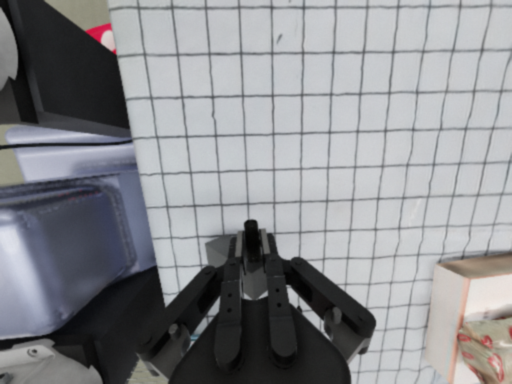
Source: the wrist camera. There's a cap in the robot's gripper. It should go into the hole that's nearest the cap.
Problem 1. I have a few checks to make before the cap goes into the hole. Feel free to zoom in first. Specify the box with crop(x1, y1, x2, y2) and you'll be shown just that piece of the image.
crop(190, 180, 290, 280)
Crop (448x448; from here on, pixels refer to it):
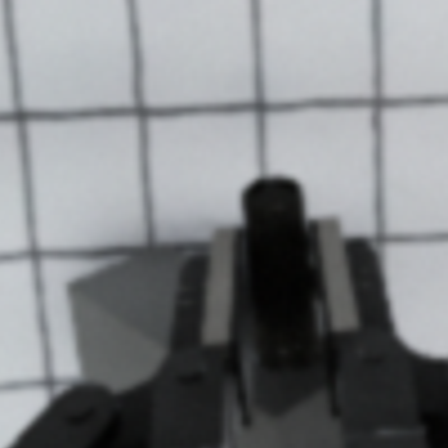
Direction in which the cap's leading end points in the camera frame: [0.08, 0.92, 0.38]
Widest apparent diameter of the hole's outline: 72 px
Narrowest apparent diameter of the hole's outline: 41 px
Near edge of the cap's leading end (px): (291, 372)
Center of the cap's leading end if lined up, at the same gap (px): (287, 331)
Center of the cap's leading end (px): (288, 347)
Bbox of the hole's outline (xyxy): [253, 330, 324, 371]

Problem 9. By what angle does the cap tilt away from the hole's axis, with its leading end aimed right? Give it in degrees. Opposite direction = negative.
1
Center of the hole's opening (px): (288, 350)
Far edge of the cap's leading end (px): (286, 323)

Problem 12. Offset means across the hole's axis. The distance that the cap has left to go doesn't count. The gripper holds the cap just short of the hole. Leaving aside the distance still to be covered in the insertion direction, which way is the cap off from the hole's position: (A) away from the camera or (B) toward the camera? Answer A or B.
B

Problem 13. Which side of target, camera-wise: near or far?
Near.
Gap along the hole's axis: 5 mm
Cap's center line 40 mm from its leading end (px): (273, 205)
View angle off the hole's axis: 58 deg

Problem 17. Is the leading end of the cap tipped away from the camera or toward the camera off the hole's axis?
Away

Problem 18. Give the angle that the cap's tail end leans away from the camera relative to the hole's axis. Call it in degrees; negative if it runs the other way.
-10
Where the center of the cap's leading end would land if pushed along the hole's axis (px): (290, 366)
